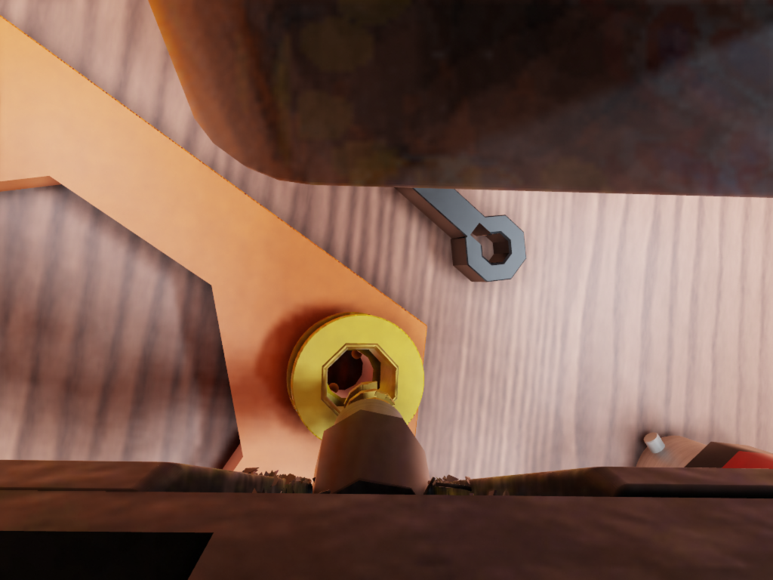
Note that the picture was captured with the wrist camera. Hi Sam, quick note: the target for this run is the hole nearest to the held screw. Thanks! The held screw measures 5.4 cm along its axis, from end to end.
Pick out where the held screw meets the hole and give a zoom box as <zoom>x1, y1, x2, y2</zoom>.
<zoom>300, 270, 530, 500</zoom>
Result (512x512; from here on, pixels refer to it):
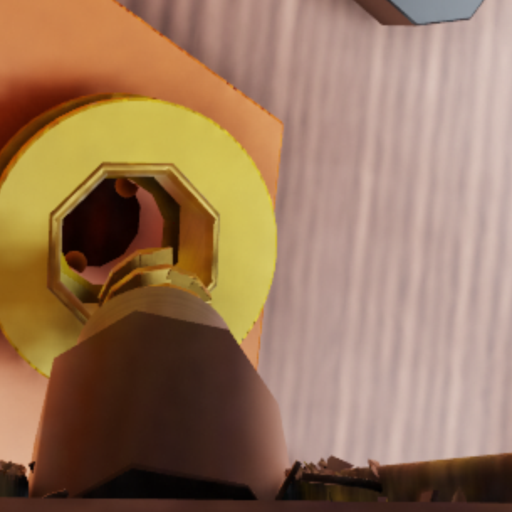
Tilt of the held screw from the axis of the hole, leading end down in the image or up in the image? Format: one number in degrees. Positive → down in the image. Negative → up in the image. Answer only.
-12
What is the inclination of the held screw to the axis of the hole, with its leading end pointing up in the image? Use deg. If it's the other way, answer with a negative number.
12
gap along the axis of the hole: 4.2 mm
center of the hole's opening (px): [134, 250]
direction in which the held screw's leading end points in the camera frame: [-0.03, -0.23, 0.97]
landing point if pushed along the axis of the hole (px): [145, 288]
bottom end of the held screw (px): [155, 295]
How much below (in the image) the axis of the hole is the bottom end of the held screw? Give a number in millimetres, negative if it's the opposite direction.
4.3
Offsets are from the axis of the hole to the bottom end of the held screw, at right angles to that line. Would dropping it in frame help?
No
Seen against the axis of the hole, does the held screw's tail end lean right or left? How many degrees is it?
14 degrees left
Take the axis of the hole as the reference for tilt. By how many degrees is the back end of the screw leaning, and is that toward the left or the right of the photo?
14°, toward the left.
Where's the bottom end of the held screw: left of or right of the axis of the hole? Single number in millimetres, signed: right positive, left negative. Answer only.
1.3
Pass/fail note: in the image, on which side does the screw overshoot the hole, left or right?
Right
